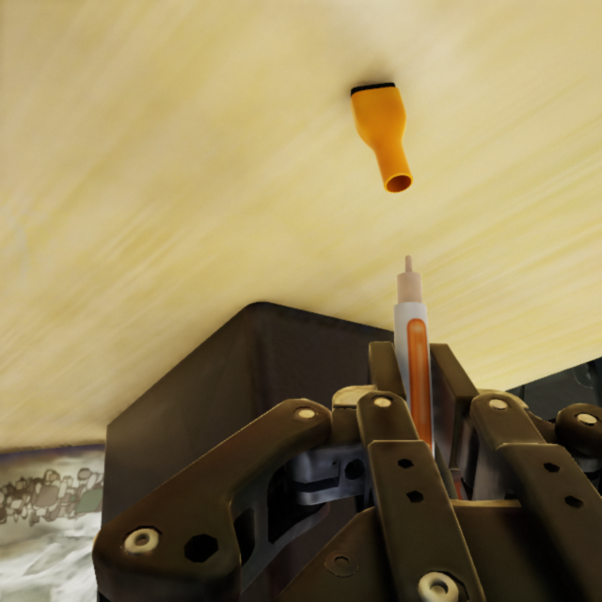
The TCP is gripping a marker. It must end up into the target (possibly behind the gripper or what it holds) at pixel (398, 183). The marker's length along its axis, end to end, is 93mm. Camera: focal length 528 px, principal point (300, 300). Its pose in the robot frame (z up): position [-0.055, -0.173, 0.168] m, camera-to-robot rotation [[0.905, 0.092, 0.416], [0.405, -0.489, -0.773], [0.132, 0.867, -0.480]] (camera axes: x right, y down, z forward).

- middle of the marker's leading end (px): (408, 255)
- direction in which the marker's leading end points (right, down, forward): [0.03, -0.95, 0.32]
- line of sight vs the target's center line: 51.5°
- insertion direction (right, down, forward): [-0.13, -0.87, 0.48]
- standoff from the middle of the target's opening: 29.0 mm
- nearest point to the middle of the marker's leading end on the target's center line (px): (418, 252)
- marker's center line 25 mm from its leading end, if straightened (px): (427, 323)
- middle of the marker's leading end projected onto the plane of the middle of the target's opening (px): (389, 186)
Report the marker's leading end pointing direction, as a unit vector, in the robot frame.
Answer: [0.08, 0.23, -0.97]
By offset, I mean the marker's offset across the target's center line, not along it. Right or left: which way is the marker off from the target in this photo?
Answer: It's off to the left.
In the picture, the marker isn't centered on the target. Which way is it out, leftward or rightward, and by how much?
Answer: Leftward, 3.4 mm
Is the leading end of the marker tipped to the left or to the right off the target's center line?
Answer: right
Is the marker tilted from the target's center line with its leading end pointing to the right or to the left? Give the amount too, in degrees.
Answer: 12.3° right
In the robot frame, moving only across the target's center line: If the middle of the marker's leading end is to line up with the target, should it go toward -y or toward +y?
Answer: +y
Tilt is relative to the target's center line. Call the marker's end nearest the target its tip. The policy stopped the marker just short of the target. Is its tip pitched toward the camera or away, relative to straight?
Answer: Its tip is pitched toward the camera.
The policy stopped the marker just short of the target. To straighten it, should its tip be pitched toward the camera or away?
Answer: Its tip should be pitched away from the camera.
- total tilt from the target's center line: 14.0°
